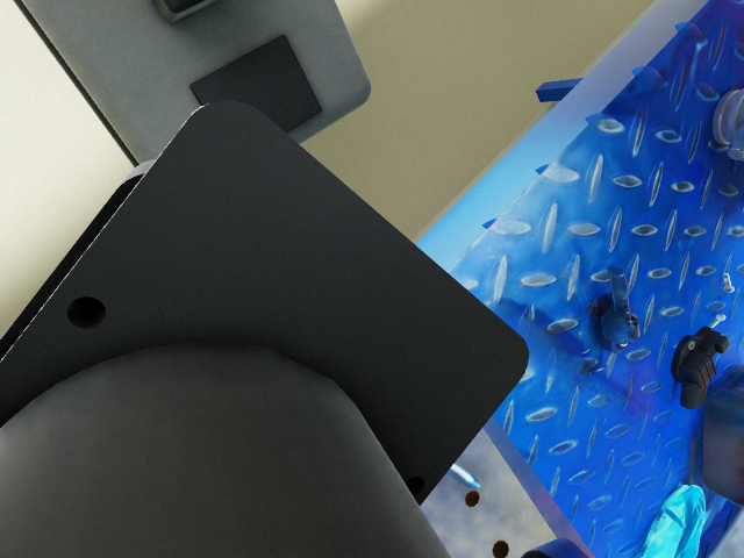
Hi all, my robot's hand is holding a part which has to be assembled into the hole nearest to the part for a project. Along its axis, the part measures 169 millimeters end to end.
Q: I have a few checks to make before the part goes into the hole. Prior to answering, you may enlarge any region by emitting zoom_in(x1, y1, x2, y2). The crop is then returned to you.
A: zoom_in(410, 410, 530, 530)
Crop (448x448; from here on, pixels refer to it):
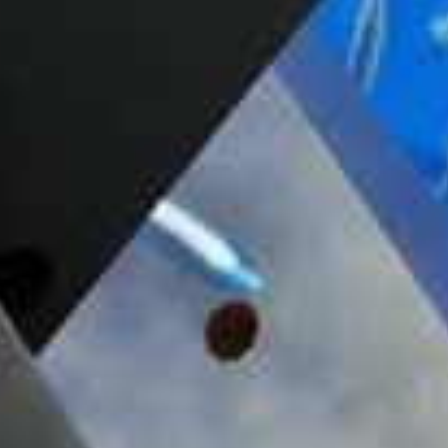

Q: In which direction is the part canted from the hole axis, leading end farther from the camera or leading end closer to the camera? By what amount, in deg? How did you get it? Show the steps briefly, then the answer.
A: If it were straight, the part would be seen about 36° from end-on
It's seen about 46° from end-on
Its back end leans 46 - 36 = 10° farther from the camera, so its leading end points closer to the camera
Answer: Closer, 10°

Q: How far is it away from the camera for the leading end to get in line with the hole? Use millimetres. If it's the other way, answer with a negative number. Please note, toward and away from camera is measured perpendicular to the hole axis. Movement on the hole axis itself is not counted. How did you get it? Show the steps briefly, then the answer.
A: Leading end at (256, 285), hole at (231, 330)
Gap along the axis ≈ 4.9 mm
Pushed straight in, it lands at (278, 298)
Its miss has a component of 29.5 px closer to the camera
Scale that way ≈ 7.52 px/mm
Offset = 29.5 / 7.52 = 3.9 mm
Answer: 3.9

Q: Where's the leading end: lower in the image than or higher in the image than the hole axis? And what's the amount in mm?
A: Higher, 5.8 mm
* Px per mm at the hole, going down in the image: 8.9
